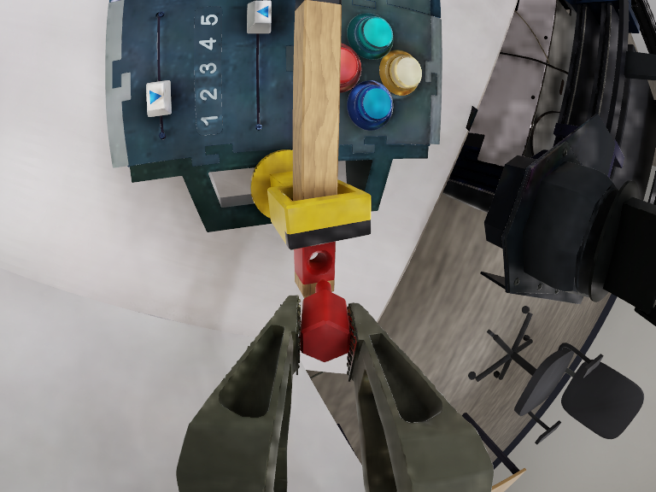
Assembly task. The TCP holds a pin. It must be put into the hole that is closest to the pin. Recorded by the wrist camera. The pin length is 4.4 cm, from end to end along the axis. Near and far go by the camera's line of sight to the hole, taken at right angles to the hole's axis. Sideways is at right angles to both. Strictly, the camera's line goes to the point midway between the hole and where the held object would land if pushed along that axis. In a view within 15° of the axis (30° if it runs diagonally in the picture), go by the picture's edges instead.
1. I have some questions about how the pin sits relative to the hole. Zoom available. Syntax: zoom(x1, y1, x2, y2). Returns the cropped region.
zoom(280, 230, 380, 330)
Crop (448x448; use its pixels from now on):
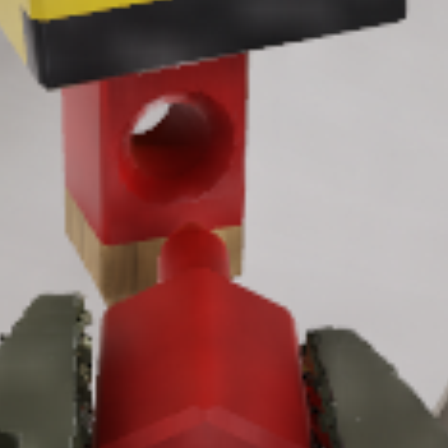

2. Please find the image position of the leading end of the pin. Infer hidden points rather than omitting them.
(193, 234)

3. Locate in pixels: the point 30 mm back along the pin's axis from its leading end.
(198, 405)

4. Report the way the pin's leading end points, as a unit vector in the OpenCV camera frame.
[-0.03, -0.38, 0.92]

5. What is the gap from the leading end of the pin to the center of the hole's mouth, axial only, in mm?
3 mm

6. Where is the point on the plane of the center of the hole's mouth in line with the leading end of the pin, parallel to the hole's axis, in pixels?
(182, 219)

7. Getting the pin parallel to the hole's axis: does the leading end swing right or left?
Left

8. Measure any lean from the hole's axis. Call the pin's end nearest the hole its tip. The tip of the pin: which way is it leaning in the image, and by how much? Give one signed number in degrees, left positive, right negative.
-16°

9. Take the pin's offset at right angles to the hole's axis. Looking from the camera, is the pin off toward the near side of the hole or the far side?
Far side

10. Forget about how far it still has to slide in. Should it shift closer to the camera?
Yes

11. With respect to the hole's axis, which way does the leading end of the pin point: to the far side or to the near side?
Far side

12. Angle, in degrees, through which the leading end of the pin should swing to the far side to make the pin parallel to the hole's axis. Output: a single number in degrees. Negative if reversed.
-11
